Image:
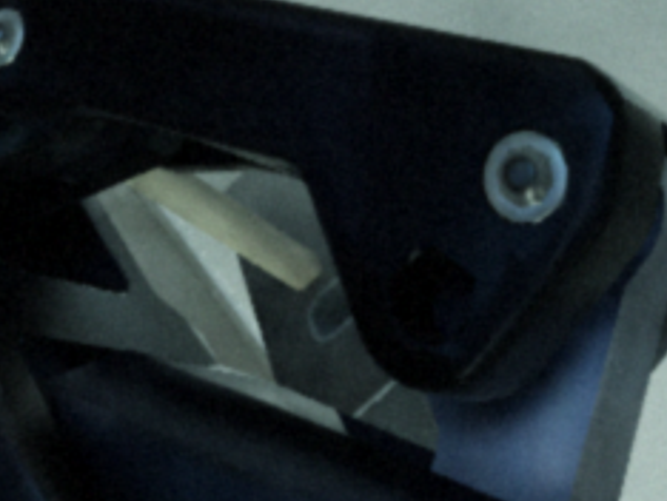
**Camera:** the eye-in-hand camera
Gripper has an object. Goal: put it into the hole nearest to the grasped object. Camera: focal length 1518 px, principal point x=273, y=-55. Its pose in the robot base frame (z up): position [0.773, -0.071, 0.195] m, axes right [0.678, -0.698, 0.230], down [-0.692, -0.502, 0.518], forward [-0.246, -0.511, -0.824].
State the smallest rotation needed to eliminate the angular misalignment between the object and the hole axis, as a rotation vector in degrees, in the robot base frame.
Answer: [0, 0, 3]
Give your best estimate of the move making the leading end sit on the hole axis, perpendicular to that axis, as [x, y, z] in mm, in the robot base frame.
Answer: [0.3, 0.0, 5.4]
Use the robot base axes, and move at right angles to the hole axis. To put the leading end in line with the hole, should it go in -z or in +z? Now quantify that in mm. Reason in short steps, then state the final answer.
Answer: Move down in the image ≈ 2.3 mm, along [-0.88, 0.00, 0.48]
Move away from the camera ≈ -4.9 mm, along [-0.48, 0.00, -0.88]
z: 2.3 × 0.48 + -4.9 × -0.88 = 5.4 mm
Answer: 5.4 mm +z
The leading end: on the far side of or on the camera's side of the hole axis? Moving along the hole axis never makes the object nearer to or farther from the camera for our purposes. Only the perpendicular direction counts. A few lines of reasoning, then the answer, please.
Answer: Leading end at x=306, y=272, hole at x=334, y=307
Gap along the axis ≈ 3.7 mm
Pushed straight in, it lands at x=323, y=282
Its miss has a component of 21.7 px away from the camera
Scale that way ≈ 4.47 px/mm
Offset = 21.7 / 4.47 = 4.9 mm
Answer: Far side
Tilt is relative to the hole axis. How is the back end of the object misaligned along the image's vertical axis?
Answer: Tilted up
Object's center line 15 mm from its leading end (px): x=235, y=225
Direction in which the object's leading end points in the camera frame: [0.66, 0.54, 0.52]
